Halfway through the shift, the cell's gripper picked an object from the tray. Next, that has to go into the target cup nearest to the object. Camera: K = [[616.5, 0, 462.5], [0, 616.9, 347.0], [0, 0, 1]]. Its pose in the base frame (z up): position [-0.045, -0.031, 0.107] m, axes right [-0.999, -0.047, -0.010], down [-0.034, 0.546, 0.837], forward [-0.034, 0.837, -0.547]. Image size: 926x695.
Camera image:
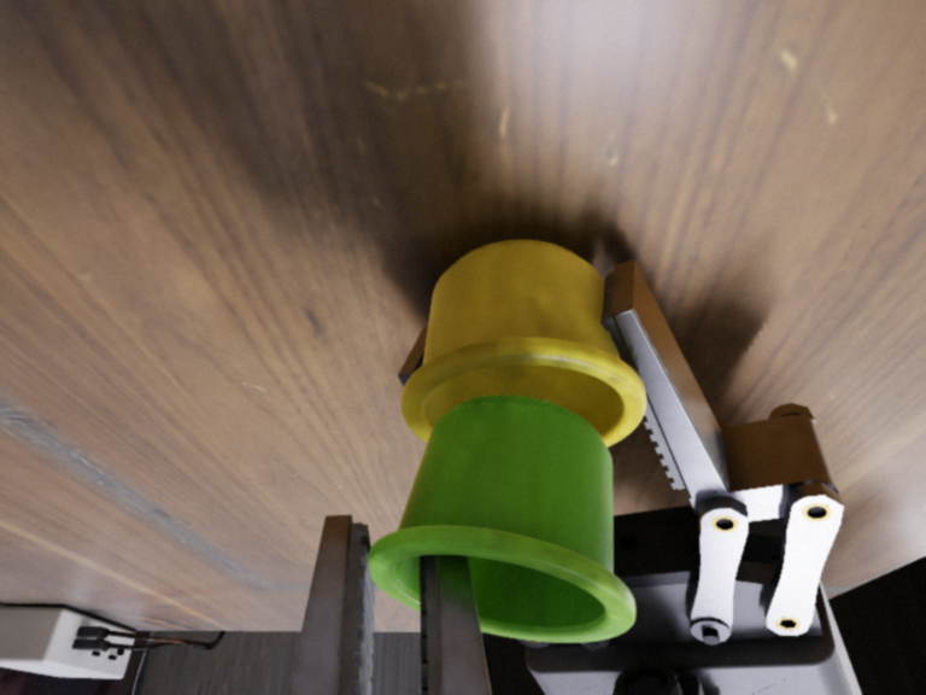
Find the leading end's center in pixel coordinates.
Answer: [521, 442]
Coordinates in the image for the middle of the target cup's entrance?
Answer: [521, 417]
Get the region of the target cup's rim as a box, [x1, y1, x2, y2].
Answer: [423, 366, 623, 457]
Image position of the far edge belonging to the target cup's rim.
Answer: [523, 457]
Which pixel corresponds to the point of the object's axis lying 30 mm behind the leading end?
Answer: [499, 577]
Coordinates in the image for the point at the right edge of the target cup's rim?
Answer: [623, 414]
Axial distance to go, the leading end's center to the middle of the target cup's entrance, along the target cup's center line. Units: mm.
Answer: 6 mm
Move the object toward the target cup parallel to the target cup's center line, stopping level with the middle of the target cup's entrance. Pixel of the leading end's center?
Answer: [520, 417]
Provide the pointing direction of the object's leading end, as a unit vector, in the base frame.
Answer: [-0.19, 0.08, -0.98]
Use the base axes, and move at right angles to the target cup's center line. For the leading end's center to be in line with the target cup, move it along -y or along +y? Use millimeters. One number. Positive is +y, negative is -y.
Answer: 0
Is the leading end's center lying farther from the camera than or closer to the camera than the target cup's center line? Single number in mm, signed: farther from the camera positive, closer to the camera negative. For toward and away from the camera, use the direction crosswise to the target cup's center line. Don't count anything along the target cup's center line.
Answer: 0
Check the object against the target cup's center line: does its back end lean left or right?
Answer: Left
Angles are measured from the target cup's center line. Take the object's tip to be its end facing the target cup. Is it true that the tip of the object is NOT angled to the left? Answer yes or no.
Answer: yes
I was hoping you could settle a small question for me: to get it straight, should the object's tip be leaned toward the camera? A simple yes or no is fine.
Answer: Yes
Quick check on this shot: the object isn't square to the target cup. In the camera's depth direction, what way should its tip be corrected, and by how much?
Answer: Toward the camera, 6°
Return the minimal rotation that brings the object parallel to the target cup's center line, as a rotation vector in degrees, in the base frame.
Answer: [-5, -11, 0]
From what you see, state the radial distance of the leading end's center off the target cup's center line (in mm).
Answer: 0 mm
